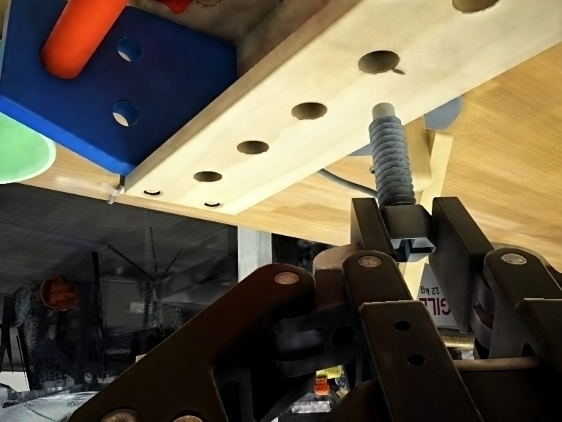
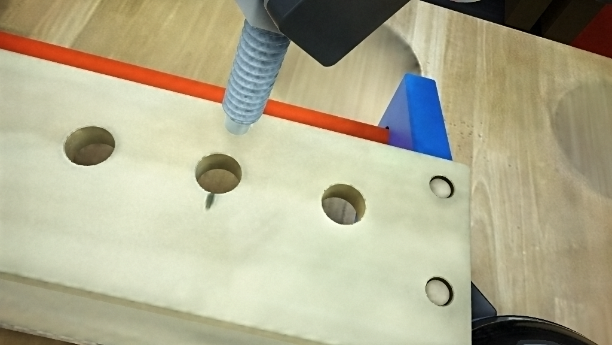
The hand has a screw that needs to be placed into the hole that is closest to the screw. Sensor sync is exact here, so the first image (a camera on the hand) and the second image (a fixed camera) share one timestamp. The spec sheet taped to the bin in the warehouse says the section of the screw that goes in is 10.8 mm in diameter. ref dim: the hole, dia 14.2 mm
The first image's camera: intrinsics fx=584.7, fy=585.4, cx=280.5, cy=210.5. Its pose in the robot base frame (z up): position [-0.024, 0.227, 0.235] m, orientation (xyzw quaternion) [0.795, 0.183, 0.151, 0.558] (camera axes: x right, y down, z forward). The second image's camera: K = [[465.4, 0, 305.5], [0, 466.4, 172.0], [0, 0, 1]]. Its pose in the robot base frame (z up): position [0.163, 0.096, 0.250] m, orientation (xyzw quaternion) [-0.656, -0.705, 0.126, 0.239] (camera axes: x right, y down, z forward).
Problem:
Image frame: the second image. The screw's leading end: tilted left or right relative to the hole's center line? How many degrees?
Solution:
Left, 9°

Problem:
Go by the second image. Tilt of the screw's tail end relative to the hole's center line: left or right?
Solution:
Right

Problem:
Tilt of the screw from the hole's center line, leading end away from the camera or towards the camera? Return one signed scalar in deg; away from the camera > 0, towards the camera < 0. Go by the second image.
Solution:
-4

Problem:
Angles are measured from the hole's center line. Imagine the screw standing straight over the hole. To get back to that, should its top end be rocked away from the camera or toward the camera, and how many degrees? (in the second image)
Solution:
Toward the camera, 4 degrees.

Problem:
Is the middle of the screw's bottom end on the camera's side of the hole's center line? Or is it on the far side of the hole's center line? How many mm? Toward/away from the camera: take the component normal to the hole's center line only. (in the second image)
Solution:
Far side, 3.5 mm

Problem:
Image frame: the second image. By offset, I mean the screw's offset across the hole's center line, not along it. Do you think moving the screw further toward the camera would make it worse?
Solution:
No
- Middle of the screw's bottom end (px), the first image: (382, 108)
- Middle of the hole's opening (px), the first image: (378, 63)
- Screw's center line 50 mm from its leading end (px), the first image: (403, 247)
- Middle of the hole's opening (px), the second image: (218, 172)
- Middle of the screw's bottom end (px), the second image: (236, 125)
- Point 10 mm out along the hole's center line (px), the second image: (219, 156)
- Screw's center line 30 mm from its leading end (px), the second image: (263, 45)
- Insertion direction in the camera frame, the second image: [-0.17, 0.49, 0.85]
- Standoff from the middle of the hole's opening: 21.0 mm
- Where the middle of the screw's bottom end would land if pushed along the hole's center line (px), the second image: (233, 163)
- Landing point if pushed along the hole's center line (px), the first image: (376, 53)

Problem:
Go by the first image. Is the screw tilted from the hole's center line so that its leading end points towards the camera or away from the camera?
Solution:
Away

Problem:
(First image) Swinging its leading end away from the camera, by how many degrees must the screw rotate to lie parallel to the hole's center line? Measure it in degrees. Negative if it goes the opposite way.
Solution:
-10
